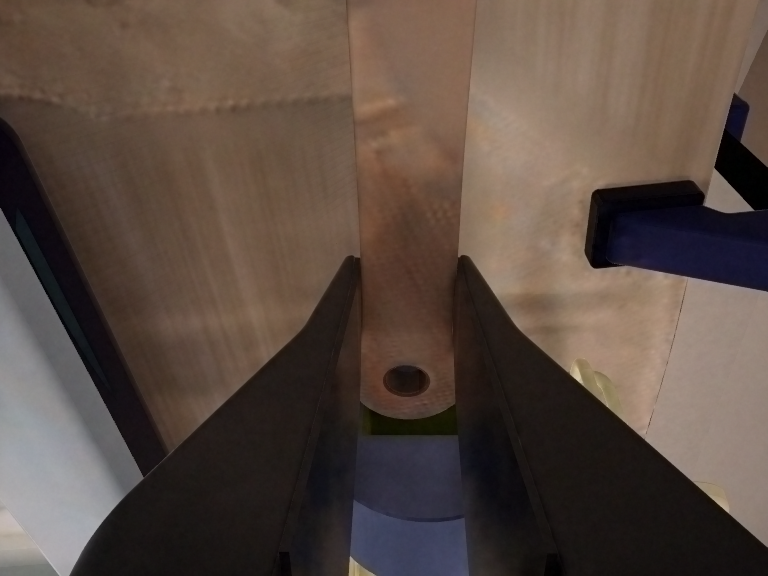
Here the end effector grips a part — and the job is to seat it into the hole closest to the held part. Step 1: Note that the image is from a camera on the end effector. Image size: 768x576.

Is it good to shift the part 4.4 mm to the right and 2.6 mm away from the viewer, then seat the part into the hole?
Yes. It's already straight, so go ahead.
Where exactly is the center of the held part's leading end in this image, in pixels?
[406, 408]
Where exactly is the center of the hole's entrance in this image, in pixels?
[425, 419]
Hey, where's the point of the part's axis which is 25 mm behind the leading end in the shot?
[408, 329]
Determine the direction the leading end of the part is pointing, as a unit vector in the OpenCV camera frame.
[0.01, 0.77, 0.64]
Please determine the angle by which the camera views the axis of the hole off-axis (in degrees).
40
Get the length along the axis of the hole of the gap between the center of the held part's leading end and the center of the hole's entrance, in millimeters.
7.2
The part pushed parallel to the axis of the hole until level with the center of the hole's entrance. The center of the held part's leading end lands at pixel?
[407, 427]
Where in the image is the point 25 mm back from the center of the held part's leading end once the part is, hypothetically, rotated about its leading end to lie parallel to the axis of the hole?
[405, 327]
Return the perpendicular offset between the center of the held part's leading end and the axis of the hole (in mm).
5.1
